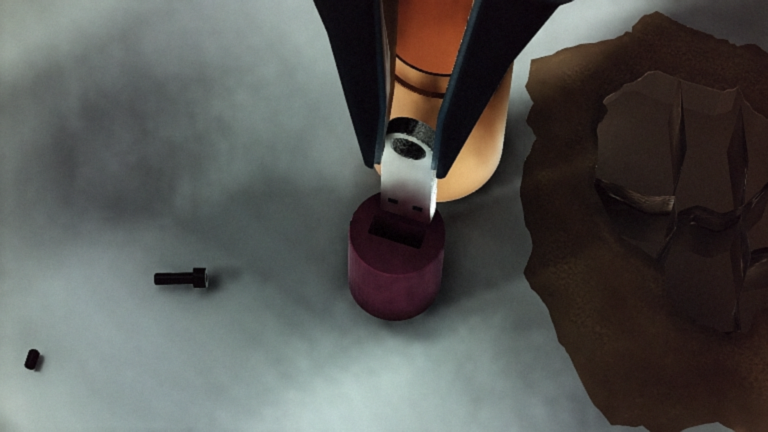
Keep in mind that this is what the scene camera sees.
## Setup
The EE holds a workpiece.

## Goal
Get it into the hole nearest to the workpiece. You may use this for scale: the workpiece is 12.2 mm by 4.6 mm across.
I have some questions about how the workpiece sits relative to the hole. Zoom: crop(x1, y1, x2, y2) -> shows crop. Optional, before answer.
crop(310, 120, 510, 320)
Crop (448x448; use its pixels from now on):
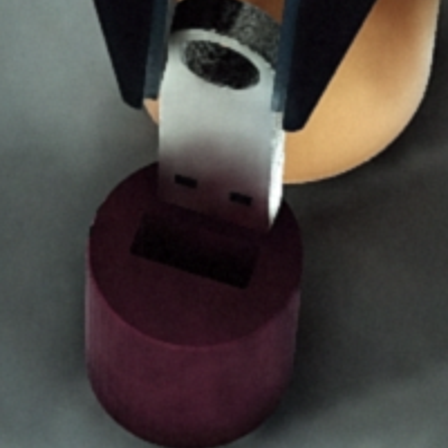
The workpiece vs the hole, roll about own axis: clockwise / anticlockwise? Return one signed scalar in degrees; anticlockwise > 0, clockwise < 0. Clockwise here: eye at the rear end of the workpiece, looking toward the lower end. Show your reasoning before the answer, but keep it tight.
Across its lower end, its midline runs from (163, 181) to (274, 217)
Matched to the hole, that would run from (163, 182) to (274, 216)
So it's rolled about 0°
=> 0
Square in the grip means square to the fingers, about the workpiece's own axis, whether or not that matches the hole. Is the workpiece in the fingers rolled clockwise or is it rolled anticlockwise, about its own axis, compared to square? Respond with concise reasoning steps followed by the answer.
Across its lower end, its midline runs from (163, 181) to (274, 217)
Square in the fingers, that would run from (161, 190) to (276, 209)
So it's rolled about 9° clockwise
=> Clockwise
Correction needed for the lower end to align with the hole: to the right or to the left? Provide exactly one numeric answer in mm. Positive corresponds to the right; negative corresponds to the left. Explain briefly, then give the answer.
Lower end at (219, 199), hole at (195, 250)
Gap along the axis ≈ 1.7 mm
Pushed straight in, it lands at (218, 206)
Its miss has a component of 20.3 px to the right
Scale that way ≈ 9.61 px/mm
Offset = 20.3 / 9.61 = 2.1 mm
=> -2.1
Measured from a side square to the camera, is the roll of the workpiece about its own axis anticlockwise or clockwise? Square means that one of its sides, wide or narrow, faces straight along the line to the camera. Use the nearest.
Clockwise
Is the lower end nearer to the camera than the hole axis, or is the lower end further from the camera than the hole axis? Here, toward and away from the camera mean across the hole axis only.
Further
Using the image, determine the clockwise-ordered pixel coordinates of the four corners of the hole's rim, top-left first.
(145, 210), (262, 247), (246, 290), (128, 253)
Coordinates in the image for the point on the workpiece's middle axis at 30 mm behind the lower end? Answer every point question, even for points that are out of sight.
(225, 60)
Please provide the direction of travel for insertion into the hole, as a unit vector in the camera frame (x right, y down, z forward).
[-0.02, 0.44, 0.90]
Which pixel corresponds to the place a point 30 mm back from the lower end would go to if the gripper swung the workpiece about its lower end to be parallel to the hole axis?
(227, 65)
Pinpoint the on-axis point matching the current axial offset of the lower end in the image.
(195, 242)
